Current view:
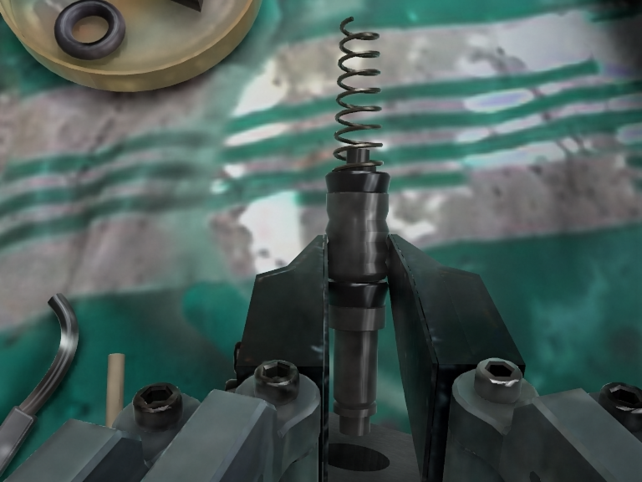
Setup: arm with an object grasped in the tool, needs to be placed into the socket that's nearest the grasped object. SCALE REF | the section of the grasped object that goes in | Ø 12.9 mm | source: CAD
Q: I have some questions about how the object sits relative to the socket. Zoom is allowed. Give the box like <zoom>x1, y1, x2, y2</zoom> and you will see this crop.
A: <zoom>210, 172, 520, 482</zoom>
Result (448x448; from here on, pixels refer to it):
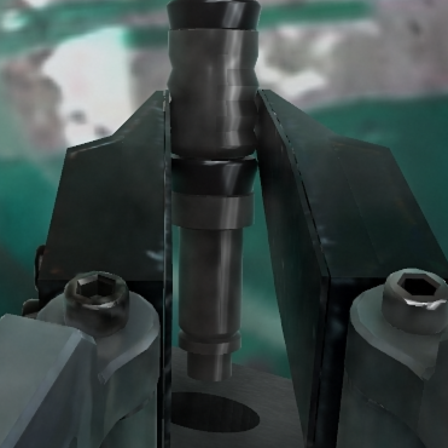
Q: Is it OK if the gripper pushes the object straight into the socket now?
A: Not yet. Tilt the object's back end 6° to the right and 2° further from the camera, pivoting on its leading end. Shift the object 1.7 mm further from the camera. Then guide it straight in.
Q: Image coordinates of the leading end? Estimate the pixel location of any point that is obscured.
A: (209, 373)
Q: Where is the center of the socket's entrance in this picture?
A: (204, 411)
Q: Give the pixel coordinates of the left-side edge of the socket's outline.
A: (149, 402)
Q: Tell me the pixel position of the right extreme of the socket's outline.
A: (260, 419)
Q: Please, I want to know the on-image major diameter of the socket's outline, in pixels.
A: 112 px
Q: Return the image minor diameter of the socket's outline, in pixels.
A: 37 px
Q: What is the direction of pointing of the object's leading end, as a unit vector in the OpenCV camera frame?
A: [-0.01, 1.00, 0.03]
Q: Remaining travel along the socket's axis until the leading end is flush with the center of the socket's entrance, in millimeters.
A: 6.2 mm
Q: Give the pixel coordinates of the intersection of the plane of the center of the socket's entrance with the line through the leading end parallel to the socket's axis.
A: (204, 414)
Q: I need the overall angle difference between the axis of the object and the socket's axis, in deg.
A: 7°
